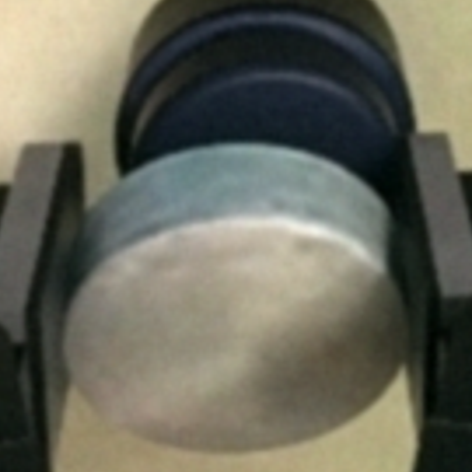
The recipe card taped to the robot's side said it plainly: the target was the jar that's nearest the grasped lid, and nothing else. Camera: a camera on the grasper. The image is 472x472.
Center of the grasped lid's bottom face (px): (238, 263)
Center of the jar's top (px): (266, 192)
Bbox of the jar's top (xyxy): [130, 69, 402, 308]
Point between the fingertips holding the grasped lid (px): (239, 223)
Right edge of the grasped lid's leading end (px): (403, 260)
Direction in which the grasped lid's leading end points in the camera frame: [-0.09, -0.55, 0.83]
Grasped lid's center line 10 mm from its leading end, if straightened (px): (237, 312)
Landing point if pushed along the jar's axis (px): (239, 230)
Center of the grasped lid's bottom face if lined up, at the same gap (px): (267, 223)
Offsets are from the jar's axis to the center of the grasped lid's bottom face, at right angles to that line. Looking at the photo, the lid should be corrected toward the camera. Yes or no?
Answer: Yes
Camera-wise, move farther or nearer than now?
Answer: Nearer
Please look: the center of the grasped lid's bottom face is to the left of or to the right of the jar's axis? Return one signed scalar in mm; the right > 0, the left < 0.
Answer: -3
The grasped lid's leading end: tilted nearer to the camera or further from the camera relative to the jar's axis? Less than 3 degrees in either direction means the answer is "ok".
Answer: Nearer
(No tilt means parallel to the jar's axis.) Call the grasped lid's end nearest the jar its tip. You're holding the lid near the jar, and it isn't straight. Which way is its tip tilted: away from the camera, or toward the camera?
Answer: toward
